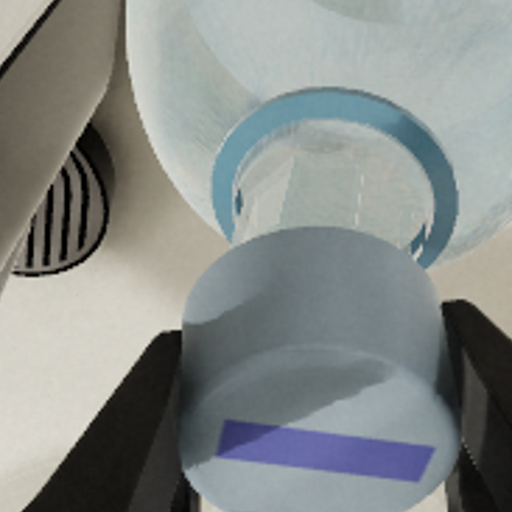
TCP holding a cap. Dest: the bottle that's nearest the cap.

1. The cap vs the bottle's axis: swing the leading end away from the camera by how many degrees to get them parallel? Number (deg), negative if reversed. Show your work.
Leading end at (312, 331)
10 mm back along its center line: (317, 398)
If it were straight, that would be at (300, 398)
The difference has a component of 2.3 px towards the camera
At about 6.56 px/mm, that's 2.3 / 6.56 = 0.4 mm
Its tail end leans asin(0.4 / 10) = 2° that way, so its leading end points away from the camera
So: -2
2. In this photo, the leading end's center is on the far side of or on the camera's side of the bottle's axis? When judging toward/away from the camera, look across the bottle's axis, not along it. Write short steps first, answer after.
Leading end at (312, 331), bottle at (315, 298)
Gap along the axis ≈ 7.7 mm
Pushed straight on, it lands at (321, 285)
Its miss has a component of 13.1 px towards the camera
Scale that way ≈ 6.4 px/mm
Offset = 13.1 / 6.4 = 2.0 mm
So: camera's side
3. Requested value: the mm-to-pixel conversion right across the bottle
8.5
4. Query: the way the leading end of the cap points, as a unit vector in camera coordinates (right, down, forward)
[-0.04, -0.66, 0.75]
